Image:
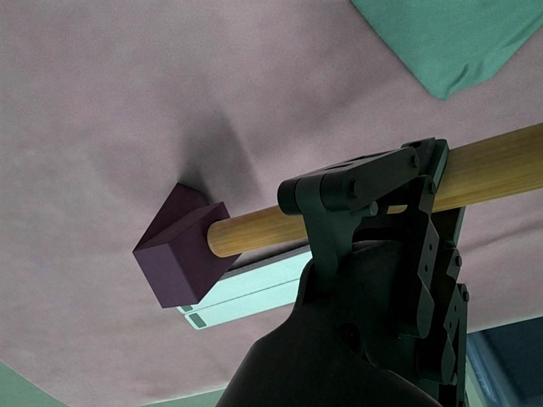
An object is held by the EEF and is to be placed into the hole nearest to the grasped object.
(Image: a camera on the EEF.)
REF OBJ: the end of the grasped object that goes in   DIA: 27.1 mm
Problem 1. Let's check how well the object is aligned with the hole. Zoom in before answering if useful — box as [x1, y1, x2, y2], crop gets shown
[150, 160, 330, 340]
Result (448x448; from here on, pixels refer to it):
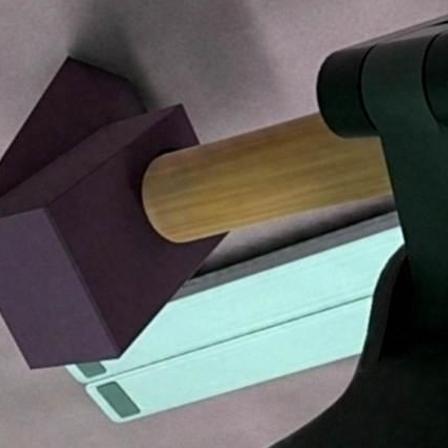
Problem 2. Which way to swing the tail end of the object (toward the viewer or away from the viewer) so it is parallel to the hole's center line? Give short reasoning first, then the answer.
If it were straight, the object would be seen about 53° from end-on
It's seen about 49° from end-on
Its tail end leans 53 - 49 = 4° toward the viewer, so its leading end points away from the viewer
Answer: Away
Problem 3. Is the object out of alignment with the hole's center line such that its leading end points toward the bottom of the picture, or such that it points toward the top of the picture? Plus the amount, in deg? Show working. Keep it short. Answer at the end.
Leading end at x=170, y=199
50 mm back along its center line: x=307, y=163
If it were straight, that would be at x=313, y=166
The difference has a component of 4.1 px toward the top of the picture
At about 3.64 px/mm, that's 4.1 / 3.64 = 1.1 mm
Its tail end leans asin(1.1 / 50) = 1° that way, so its leading end points toward the bottom of the picture
Answer: 1 degree down
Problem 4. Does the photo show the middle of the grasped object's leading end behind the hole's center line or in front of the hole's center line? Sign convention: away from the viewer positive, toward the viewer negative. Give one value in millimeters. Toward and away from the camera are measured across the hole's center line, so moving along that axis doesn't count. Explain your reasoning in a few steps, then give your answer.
Leading end at x=170, y=199, hole at x=177, y=190
Gap along the axis ≈ 7.3 mm
Pushed straight in, it lands at x=152, y=203
Its miss has a component of 27.2 px toward the viewer
Scale that way ≈ 1.98 px/mm
Offset = 27.2 / 1.98 = 13.7 mm
Answer: -13.7
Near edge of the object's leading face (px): x=141, y=206
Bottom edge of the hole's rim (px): x=186, y=234
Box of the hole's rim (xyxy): [148, 147, 203, 234]
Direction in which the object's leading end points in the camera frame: [-0.83, 0.25, 0.50]
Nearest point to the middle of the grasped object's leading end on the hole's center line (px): x=195, y=186
